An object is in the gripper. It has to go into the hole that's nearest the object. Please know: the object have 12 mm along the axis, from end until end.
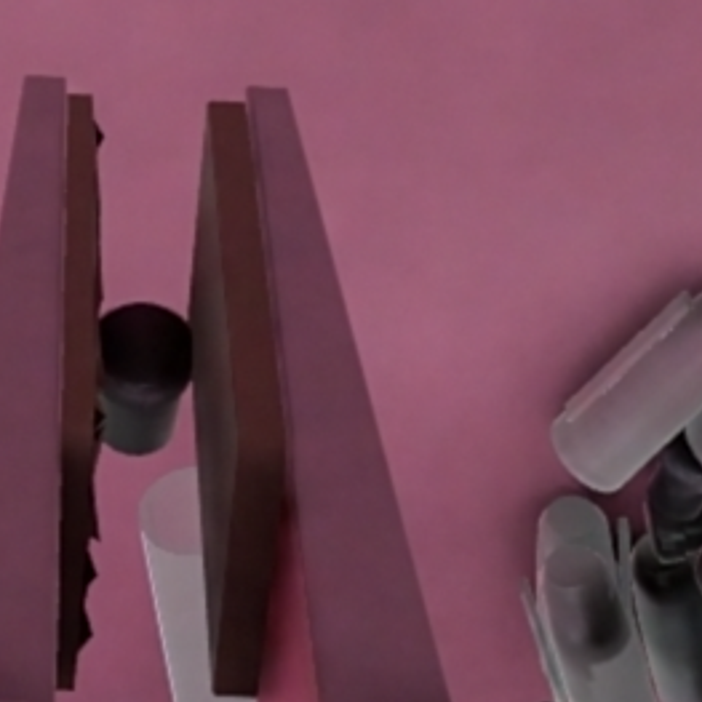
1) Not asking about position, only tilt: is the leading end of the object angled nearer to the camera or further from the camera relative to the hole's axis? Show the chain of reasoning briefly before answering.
Leading end at [135, 418]
10 mm back along its center line: [141, 353]
If it were straight, that would be at [119, 333]
The difference has a component of 20.8 px nearer to the camera
At about 9.06 px/mm, that's 20.8 / 9.06 = 2.3 mm
Its rear end leans asin(2.3 / 10) = 13° that way, so its leading end points further from the camera
So: further
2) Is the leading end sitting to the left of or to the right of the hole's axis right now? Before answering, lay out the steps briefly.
Leading end at [135, 418], hole at [193, 510]
Gap along the axis ≈ 11.6 mm
Pushed straight in, it lands at [153, 510]
Its miss has a component of 39.6 px to the left
Scale that way ≈ 11.67 px/mm
Offset = 39.6 / 11.67 = 3.4 mm
So: left
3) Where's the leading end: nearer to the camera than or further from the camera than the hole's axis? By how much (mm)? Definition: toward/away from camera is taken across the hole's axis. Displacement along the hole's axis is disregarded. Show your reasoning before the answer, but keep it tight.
Leading end at [135, 418], hole at [193, 510]
Gap along the axis ≈ 11.6 mm
Pushed straight in, it lands at [153, 510]
Its miss has a component of 7.8 px further from the camera
Scale that way ≈ 9.19 px/mm
Offset = 7.8 / 9.19 = 0.8 mm
So: 0.8 mm further
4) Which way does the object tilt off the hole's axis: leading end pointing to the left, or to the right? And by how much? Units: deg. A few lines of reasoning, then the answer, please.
Leading end at [135, 418]
10 mm back along its center line: [141, 353]
If it were straight, that would be at [119, 333]
The difference has a component of 18.4 px to the right
At about 12.52 px/mm, that's 18.4 / 12.52 = 1.5 mm
Its rear end leans asin(1.5 / 10) = 9° that way, so its leading end points to the left
So: 9° left
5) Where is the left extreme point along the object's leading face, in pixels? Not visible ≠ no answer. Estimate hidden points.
[93, 423]
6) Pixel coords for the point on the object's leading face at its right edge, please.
[177, 413]
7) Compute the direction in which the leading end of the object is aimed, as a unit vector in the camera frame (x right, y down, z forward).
[-0.04, 0.68, 0.74]
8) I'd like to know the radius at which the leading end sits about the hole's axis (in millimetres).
3.5
